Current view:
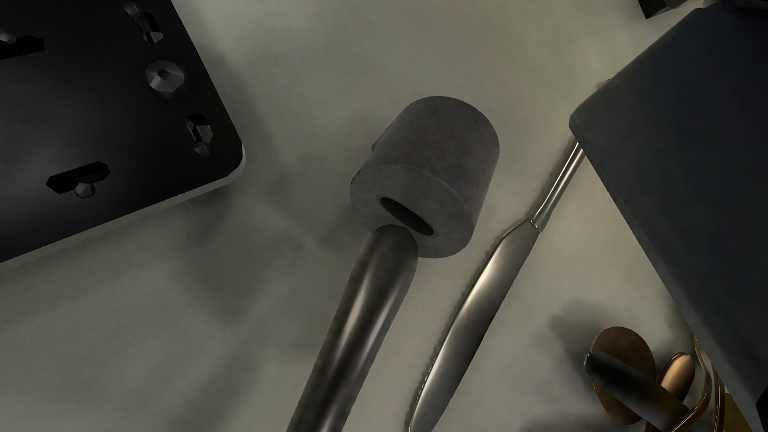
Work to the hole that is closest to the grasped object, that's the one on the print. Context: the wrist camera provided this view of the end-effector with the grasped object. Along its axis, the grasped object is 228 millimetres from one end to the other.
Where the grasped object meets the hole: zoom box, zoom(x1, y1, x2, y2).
zoom(230, 100, 550, 420)
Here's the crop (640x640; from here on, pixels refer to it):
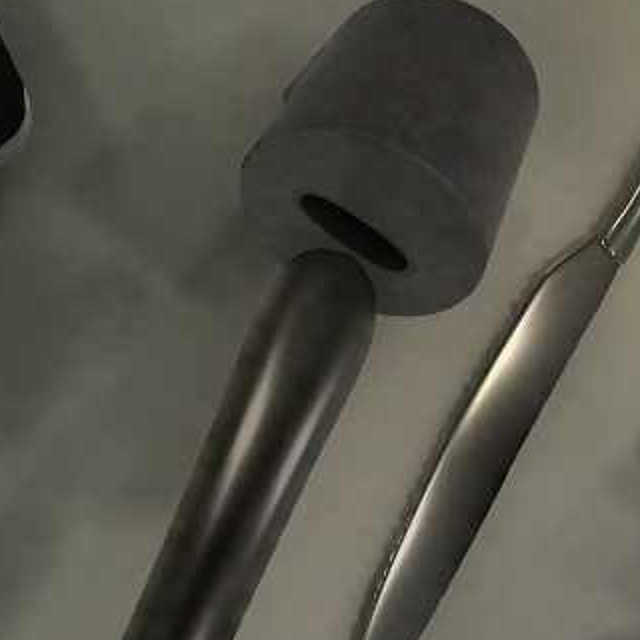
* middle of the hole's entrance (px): [353, 233]
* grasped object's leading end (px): [344, 259]
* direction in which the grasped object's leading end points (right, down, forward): [0.35, -0.73, 0.59]
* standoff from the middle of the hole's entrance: 3.1 mm
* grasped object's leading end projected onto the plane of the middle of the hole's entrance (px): [352, 244]
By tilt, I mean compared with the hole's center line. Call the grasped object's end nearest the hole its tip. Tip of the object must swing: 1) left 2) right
2
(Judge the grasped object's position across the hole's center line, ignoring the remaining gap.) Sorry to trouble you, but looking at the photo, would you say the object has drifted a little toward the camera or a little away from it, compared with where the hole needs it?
away
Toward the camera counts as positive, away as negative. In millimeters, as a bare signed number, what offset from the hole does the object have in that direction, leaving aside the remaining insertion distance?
-2.7
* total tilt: 4°
